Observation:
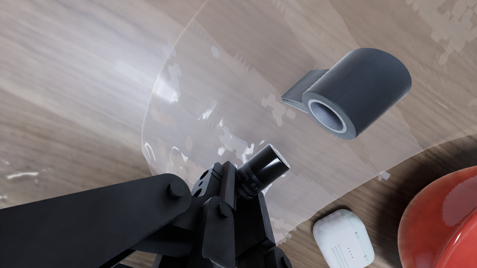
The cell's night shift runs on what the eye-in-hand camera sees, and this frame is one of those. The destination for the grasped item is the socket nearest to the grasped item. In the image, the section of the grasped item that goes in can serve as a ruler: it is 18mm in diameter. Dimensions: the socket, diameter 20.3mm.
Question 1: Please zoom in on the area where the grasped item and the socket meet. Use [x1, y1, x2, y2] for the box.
[230, 80, 380, 230]
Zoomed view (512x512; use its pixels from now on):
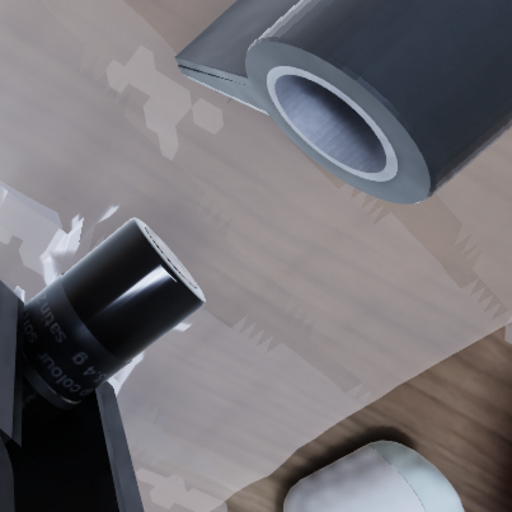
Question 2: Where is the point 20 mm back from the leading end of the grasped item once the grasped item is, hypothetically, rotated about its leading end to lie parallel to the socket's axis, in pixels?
(81, 335)
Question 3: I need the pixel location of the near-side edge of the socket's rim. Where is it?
(349, 104)
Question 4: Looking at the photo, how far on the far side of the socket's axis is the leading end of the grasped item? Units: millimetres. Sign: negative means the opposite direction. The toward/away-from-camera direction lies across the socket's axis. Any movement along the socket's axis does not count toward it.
4
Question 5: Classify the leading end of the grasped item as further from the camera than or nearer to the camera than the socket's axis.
Further
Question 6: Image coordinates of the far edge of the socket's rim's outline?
(308, 139)
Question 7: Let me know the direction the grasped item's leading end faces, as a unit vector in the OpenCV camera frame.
[0.73, -0.65, -0.20]
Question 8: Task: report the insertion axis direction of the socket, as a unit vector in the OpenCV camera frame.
[0.74, -0.67, -0.07]
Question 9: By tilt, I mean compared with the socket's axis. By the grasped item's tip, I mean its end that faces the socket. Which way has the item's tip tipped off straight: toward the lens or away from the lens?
Toward the lens, by 7°.
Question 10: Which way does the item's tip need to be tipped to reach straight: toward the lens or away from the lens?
Away from the lens, by 7°.
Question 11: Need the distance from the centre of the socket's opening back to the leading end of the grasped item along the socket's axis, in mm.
31
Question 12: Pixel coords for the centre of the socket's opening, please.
(326, 124)
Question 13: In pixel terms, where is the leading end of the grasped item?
(171, 256)
